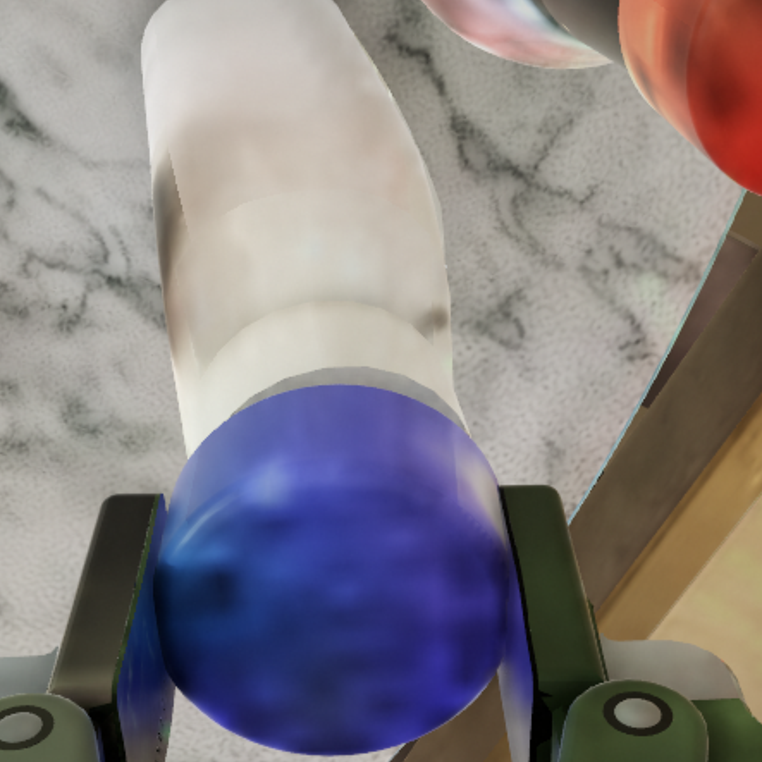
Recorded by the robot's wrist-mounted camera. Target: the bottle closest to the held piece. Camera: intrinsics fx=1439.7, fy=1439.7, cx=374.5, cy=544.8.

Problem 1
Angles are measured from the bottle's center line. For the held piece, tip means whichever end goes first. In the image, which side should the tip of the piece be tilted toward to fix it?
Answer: Left
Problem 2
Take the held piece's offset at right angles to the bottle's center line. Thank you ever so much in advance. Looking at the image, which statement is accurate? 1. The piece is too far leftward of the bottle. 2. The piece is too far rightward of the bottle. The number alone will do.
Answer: 1
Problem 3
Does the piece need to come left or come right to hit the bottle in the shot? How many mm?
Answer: Right, 1.0 mm
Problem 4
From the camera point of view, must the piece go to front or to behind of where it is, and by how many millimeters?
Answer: To behind, 3.3 mm
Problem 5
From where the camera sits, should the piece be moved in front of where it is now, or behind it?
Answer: behind
